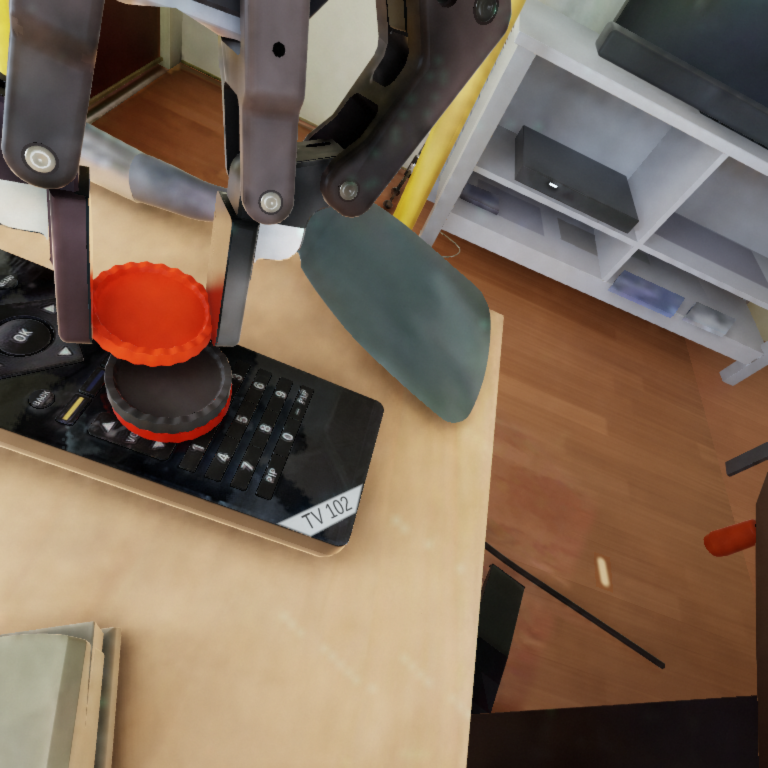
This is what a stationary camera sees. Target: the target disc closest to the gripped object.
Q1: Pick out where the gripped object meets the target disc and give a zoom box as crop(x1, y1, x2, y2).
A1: crop(30, 200, 280, 450)
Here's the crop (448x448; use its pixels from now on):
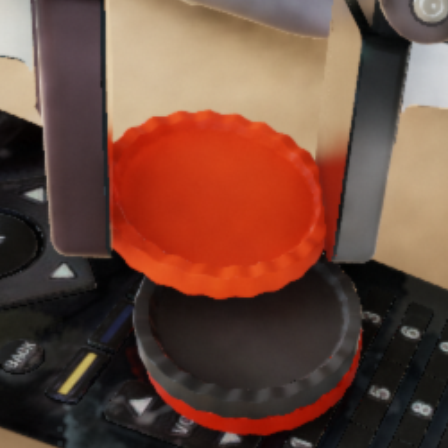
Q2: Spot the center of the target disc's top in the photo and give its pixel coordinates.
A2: [253, 309]
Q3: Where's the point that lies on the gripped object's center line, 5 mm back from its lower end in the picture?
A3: [221, 194]
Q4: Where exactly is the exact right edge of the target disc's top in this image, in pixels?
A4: [362, 308]
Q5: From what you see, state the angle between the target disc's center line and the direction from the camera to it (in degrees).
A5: 35°
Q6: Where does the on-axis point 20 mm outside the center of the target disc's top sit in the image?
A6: [253, 227]
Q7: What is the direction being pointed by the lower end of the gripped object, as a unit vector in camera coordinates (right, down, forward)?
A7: [-0.43, 0.51, 0.74]
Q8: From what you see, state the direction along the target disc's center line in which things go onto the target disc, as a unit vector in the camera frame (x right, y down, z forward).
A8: [-0.34, 0.55, 0.76]
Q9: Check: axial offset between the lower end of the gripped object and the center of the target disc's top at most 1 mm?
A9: no
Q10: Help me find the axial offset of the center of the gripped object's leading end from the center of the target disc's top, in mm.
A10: 5 mm
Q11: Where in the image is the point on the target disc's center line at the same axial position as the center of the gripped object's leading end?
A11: [253, 291]
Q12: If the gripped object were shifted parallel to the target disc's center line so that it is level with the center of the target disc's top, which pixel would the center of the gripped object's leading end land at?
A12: [220, 233]
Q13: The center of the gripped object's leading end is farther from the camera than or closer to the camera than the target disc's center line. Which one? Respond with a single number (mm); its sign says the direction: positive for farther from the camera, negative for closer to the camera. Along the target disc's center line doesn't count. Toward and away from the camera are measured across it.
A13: 15
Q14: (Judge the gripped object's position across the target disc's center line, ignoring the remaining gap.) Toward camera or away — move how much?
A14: 15 mm toward the camera.
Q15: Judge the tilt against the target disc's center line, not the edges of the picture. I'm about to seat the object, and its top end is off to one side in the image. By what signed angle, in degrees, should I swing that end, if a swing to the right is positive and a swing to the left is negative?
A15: -5°
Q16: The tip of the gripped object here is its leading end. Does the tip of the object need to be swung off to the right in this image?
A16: Yes.
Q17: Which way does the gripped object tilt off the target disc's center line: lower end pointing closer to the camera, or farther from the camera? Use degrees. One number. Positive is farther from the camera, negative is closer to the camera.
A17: 3
